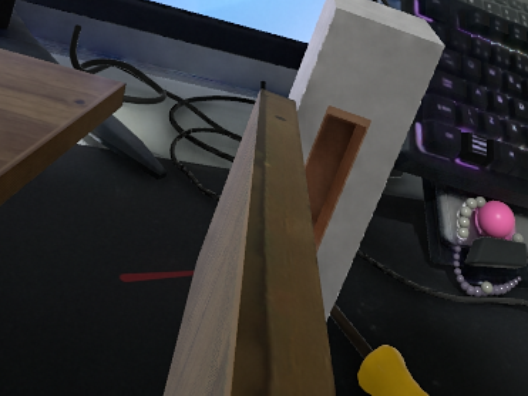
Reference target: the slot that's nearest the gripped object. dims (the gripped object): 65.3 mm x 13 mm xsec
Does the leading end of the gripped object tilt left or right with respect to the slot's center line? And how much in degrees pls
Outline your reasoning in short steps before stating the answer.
Leading end at [245, 181]
50 mm back along its center line: [237, 246]
If it were straight, that would be at [232, 271]
The difference has a component of 4.9 px right
At about 3.67 px/mm, that's 4.9 / 3.67 = 1.3 mm
Its tail end leans asin(1.3 / 50) = 1° that way, so its leading end points left
Answer: left, 1 deg
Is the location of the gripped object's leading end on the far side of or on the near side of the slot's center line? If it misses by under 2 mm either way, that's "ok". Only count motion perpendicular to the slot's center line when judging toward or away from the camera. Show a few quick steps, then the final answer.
Leading end at [245, 181], slot at [314, 200]
Gap along the axis ≈ 13.0 mm
Pushed straight in, it lands at [248, 164]
Its miss has a component of 32.6 px to the near side
Scale that way ≈ 2.51 px/mm
Offset = 32.6 / 2.51 = 13.0 mm
Answer: near side
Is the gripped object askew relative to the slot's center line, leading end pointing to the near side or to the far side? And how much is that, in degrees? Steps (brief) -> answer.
Leading end at [245, 181]
50 mm back along its center line: [237, 246]
If it were straight, that would be at [232, 271]
The difference has a component of 23.9 px to the near side
At about 3.3 px/mm, that's 23.9 / 3.3 = 7.2 mm
Its tail end leans asin(7.2 / 50) = 8° that way, so its leading end points to the far side
Answer: far side, 8 deg
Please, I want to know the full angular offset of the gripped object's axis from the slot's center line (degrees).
8 deg
